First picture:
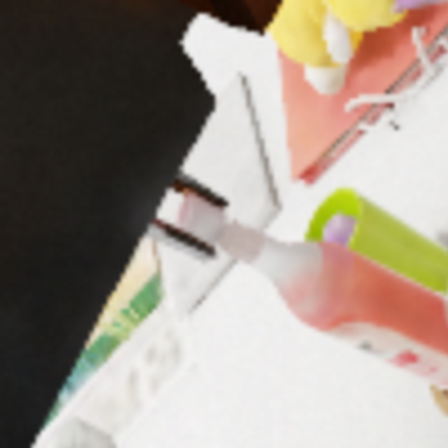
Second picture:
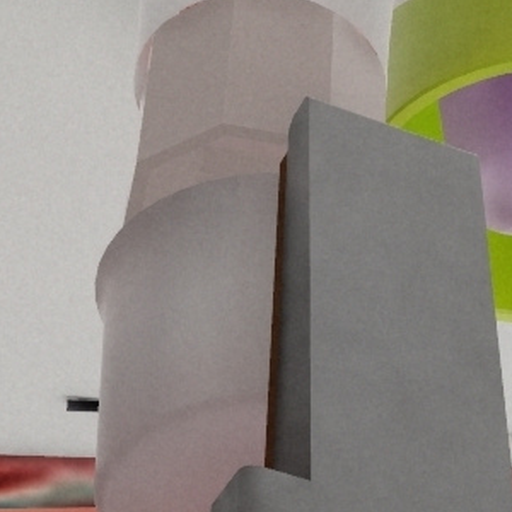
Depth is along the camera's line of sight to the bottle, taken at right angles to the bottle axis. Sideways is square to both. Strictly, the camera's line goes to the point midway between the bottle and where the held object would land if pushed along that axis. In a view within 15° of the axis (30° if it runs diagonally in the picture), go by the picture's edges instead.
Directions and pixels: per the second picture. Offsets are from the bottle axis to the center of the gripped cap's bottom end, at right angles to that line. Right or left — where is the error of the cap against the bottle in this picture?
Right

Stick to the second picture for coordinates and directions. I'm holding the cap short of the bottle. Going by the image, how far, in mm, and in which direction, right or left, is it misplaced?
2.5 mm, right

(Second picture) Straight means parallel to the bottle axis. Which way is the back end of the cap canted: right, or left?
It's canted right.

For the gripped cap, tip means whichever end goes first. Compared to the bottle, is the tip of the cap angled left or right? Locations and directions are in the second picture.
Left.
